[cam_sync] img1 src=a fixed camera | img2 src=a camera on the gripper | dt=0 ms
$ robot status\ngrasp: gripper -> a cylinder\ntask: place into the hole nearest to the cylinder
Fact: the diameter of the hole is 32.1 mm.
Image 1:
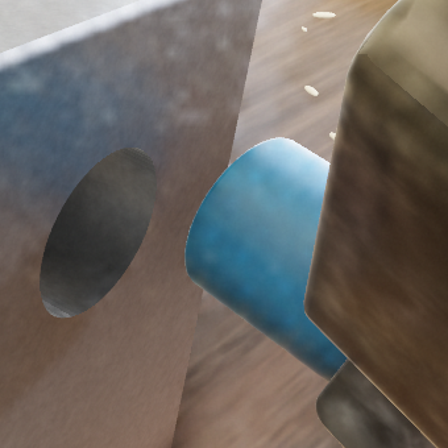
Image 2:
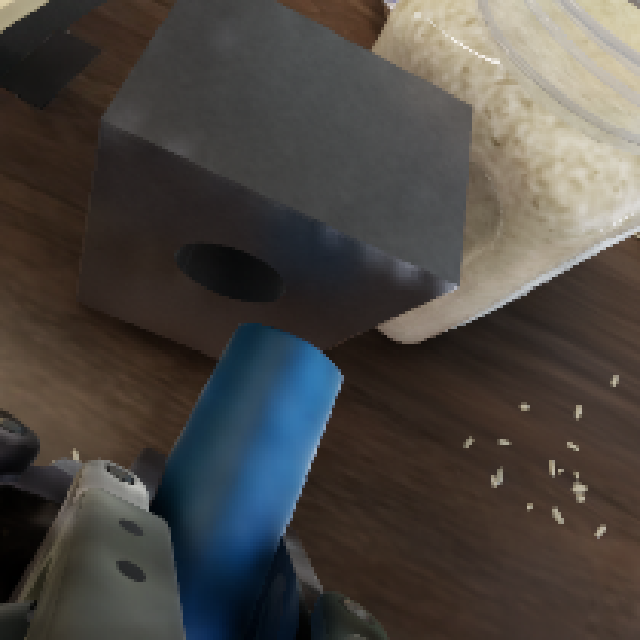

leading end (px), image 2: (288, 353)
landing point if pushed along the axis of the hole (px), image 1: (173, 178)
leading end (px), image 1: (242, 211)
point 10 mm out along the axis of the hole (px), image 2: (217, 307)

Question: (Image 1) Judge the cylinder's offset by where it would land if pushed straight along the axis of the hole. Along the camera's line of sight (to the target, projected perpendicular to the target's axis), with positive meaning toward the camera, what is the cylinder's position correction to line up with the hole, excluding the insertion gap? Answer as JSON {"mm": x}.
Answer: {"mm": 15.9}

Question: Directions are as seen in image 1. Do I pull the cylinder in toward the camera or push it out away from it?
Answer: Pull it in toward the camera, 15.9 mm.
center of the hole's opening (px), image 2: (229, 274)
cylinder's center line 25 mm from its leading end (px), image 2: (245, 447)
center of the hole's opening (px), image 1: (100, 234)

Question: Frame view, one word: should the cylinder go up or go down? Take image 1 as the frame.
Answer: down

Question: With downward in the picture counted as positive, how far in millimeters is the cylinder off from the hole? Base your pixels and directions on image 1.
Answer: -14.6 mm
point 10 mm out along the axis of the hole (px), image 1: (147, 258)
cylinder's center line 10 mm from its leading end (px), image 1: (284, 240)

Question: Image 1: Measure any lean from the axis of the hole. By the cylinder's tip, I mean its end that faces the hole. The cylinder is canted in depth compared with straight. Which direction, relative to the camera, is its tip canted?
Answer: Away from the camera
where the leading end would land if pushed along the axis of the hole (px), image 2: (302, 301)
